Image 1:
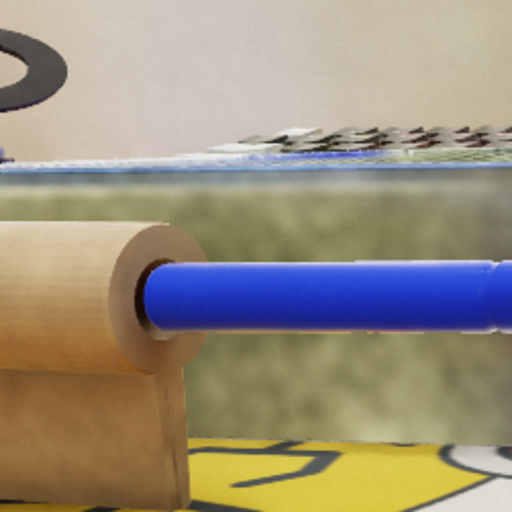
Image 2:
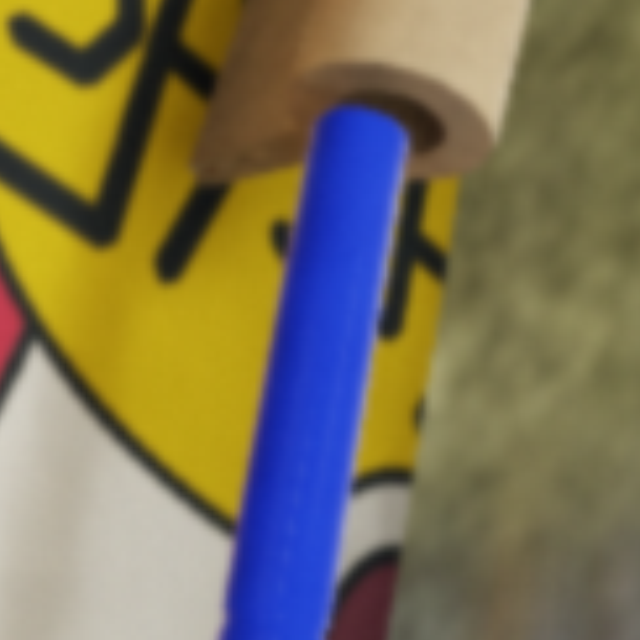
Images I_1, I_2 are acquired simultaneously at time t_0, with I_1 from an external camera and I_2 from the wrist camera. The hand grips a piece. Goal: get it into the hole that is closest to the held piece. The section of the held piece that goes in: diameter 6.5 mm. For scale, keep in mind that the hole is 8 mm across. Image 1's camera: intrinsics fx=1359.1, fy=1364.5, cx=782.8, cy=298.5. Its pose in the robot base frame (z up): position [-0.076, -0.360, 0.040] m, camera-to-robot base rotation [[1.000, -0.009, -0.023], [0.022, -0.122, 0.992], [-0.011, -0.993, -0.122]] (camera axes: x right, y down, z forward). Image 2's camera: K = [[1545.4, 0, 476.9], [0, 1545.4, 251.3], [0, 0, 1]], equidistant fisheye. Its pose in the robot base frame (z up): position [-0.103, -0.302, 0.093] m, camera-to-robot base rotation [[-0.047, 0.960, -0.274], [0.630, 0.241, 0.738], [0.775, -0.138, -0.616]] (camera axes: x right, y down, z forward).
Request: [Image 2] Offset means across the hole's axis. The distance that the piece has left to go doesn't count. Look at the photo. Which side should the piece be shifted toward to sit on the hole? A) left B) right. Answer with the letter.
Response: B

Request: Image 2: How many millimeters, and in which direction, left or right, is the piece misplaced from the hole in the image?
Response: 1.7 mm, left
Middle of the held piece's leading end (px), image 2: (360,129)
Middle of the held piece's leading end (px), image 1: (163,298)
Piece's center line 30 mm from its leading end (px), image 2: (283,567)
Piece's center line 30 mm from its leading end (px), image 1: (458,296)
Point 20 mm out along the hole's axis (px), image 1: (341,303)
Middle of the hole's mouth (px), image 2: (388,123)
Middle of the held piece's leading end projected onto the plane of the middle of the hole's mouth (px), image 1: (143,297)
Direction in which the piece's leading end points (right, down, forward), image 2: [0.13, -0.91, 0.39]

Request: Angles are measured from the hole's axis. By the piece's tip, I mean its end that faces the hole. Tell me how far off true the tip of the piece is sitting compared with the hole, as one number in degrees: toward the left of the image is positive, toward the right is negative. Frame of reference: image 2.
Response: 5°

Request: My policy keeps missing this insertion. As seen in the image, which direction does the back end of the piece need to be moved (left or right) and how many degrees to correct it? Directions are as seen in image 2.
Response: Left, 5 degrees
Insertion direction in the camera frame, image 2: [0.20, -0.87, 0.45]
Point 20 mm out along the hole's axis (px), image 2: (317,385)

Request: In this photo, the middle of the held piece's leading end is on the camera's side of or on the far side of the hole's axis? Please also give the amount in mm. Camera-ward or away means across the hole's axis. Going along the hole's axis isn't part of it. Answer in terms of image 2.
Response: Camera's side, 2.1 mm

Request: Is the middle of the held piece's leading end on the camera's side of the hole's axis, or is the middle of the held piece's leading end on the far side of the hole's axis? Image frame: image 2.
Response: Camera's side
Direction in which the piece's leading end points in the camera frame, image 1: [-0.98, 0.00, 0.17]

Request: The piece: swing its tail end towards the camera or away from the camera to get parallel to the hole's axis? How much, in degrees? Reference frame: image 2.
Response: Towards, 3°
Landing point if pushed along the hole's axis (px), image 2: (368,101)
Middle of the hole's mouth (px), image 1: (164,299)
